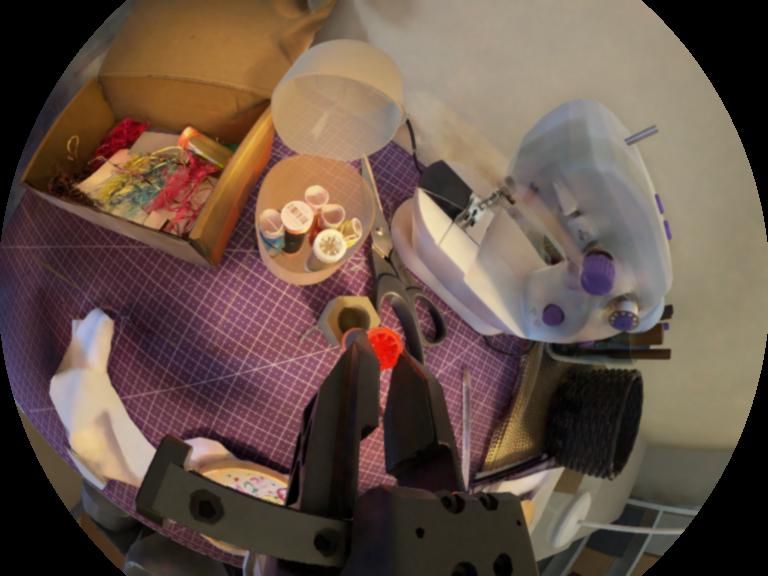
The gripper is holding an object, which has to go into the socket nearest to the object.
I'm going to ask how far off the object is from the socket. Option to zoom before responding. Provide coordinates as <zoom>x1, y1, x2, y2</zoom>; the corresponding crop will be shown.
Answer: <zoom>310, 290, 440, 420</zoom>
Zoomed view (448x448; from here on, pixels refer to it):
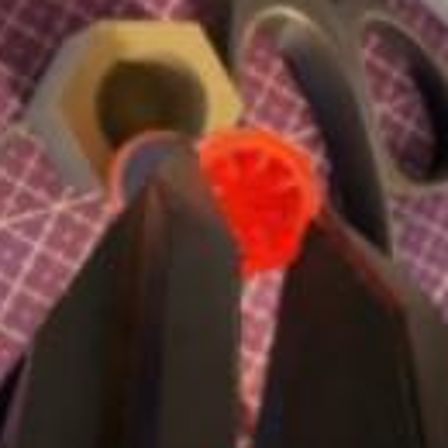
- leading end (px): [159, 182]
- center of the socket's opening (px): [153, 107]
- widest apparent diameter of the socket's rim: 118 px
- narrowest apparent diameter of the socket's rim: 112 px
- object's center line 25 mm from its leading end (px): [192, 189]
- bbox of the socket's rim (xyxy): [95, 48, 208, 166]
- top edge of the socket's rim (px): [153, 48]
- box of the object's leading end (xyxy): [108, 130, 209, 233]
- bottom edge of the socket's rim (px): [152, 166]
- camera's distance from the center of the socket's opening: 17.3 cm
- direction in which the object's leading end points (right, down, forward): [-0.30, 0.15, 0.94]
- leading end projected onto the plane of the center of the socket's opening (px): [151, 181]
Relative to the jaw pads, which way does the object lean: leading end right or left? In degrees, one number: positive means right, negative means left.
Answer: 3
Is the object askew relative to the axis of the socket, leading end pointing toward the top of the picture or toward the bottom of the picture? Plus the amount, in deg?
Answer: 0°
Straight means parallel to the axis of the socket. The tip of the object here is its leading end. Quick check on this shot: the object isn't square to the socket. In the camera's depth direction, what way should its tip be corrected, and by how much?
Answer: Toward the camera, 6°
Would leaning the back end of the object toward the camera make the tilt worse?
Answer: Yes
